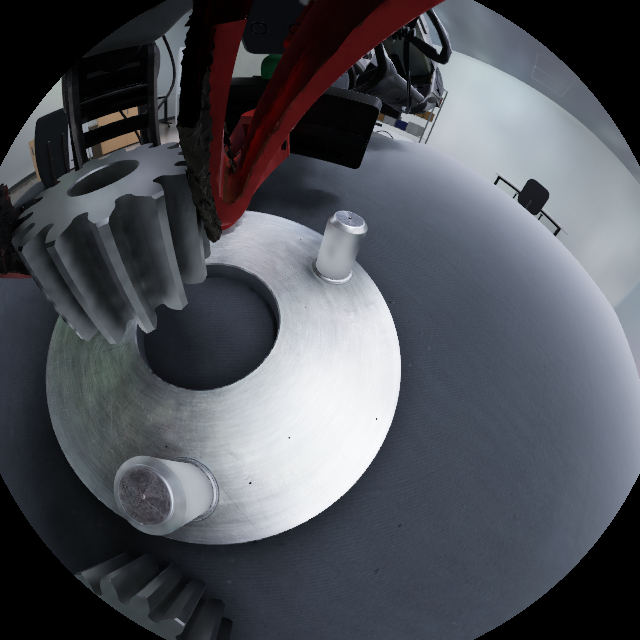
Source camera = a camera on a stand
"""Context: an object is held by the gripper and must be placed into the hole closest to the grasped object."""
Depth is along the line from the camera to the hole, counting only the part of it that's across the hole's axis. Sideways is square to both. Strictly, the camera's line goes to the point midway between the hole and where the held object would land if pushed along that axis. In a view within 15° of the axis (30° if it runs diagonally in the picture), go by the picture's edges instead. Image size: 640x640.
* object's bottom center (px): (131, 269)
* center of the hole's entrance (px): (204, 315)
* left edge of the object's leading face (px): (63, 303)
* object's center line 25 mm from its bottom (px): (102, 176)
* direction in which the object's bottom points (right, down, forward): [-0.22, 0.58, 0.79]

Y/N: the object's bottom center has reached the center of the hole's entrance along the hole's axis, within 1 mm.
no
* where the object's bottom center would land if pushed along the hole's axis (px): (160, 329)

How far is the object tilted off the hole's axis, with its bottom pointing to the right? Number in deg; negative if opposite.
-1

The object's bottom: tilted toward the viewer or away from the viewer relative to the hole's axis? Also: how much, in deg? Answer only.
0°
